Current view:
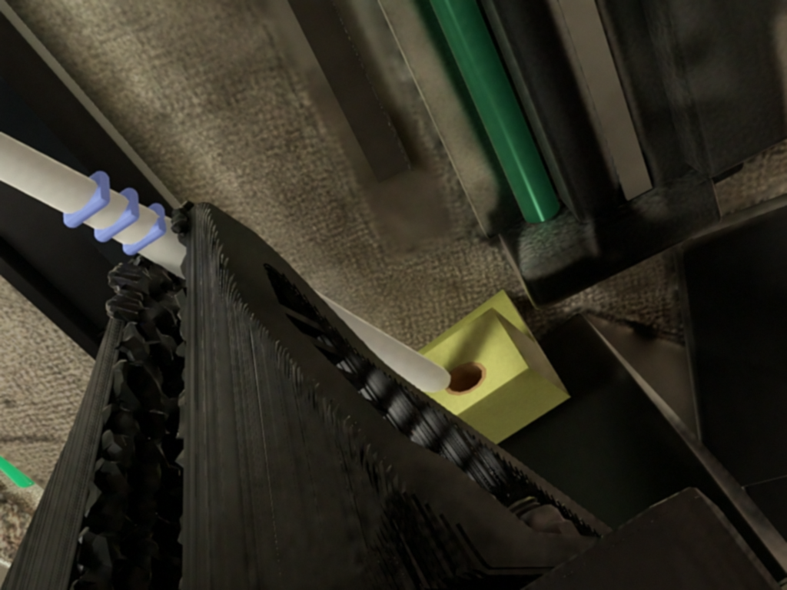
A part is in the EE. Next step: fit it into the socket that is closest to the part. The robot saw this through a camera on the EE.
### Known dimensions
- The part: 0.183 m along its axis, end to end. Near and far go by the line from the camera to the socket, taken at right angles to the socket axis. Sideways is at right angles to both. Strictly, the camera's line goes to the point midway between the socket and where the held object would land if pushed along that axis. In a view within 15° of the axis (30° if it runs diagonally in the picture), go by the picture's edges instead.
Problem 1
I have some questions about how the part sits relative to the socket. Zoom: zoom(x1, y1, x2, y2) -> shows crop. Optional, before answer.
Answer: zoom(380, 330, 510, 460)
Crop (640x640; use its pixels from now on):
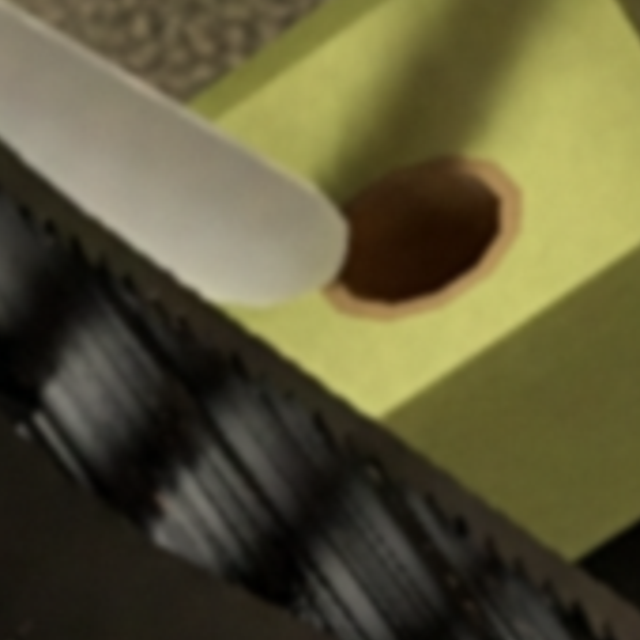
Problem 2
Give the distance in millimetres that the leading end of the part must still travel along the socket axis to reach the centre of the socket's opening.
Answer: 2.6 mm
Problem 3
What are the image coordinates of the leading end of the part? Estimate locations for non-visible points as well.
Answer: [310, 270]
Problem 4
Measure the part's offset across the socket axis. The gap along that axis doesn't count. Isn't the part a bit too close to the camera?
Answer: No
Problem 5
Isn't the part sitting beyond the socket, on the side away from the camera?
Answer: Yes
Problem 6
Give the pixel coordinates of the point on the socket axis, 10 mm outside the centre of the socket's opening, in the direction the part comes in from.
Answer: [347, 201]
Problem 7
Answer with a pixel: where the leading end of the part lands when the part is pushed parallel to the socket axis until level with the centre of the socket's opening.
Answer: [329, 279]
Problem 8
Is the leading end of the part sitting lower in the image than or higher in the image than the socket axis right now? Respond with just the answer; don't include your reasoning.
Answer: lower
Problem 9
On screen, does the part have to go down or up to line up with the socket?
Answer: Up
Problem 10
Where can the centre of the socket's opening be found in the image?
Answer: [416, 238]
